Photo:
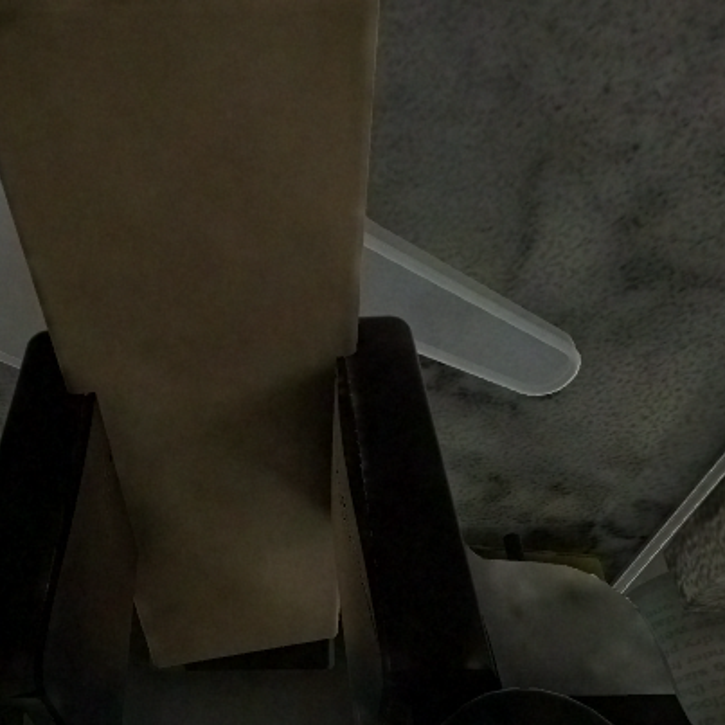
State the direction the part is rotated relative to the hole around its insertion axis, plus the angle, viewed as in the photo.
counterclockwise, 11°
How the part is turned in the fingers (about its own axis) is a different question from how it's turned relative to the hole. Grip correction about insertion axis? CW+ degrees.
+8°
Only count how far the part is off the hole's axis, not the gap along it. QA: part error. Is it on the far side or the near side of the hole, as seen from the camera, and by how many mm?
Near side, 1.6 mm
